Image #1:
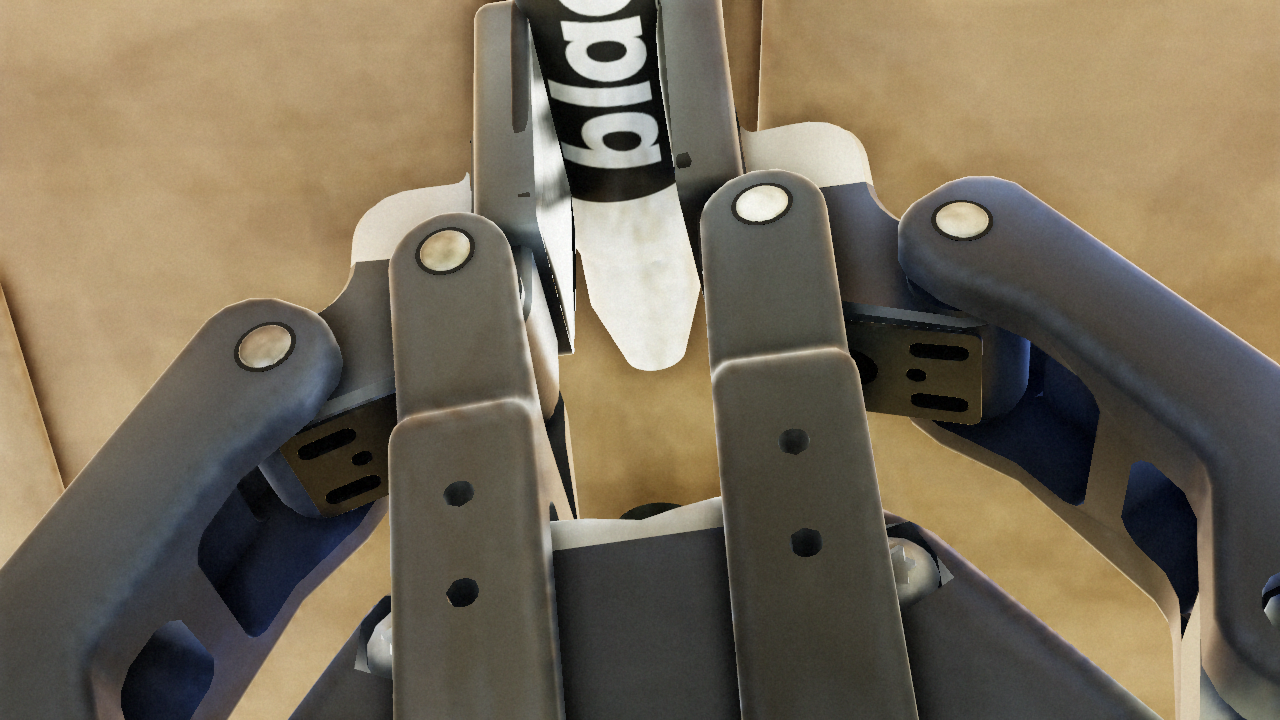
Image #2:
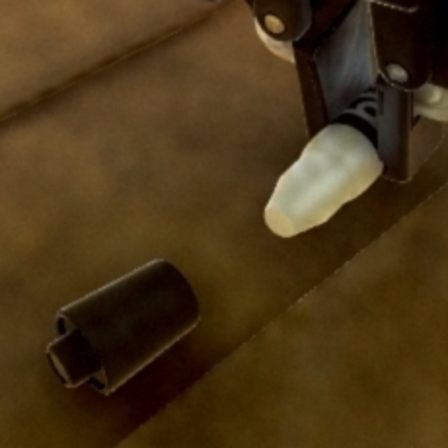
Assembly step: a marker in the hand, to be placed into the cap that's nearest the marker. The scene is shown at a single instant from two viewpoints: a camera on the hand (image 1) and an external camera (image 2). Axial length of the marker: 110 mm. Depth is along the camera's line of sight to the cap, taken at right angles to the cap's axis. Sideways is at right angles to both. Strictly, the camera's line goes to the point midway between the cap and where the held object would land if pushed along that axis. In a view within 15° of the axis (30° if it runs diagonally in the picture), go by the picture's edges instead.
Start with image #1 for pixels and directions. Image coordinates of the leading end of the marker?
[655, 352]

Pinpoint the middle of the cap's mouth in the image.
[663, 537]

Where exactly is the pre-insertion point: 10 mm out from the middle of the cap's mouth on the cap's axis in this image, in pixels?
[666, 483]

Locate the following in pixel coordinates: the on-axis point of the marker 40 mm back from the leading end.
[608, 79]

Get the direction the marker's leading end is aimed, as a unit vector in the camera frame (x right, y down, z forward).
[0.15, 0.79, 0.59]

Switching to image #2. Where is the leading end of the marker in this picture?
[278, 222]

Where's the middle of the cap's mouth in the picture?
[175, 292]

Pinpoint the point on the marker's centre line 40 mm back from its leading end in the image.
[373, 130]

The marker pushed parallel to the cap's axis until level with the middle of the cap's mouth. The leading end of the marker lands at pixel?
[168, 293]

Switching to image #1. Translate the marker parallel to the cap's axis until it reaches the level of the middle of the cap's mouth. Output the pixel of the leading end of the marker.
[647, 527]

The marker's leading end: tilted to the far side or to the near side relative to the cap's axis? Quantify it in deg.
far side, 2 deg

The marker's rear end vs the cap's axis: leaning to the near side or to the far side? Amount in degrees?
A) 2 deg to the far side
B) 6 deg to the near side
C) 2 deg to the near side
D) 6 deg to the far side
C

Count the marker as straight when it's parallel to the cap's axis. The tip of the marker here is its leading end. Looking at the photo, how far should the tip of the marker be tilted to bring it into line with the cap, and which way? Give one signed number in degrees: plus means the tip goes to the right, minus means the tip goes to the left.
-10°

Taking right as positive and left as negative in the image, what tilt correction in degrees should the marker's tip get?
-10°

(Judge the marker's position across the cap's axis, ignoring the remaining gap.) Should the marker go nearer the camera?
Yes

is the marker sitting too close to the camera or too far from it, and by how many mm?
too far from the camera, 1.9 mm
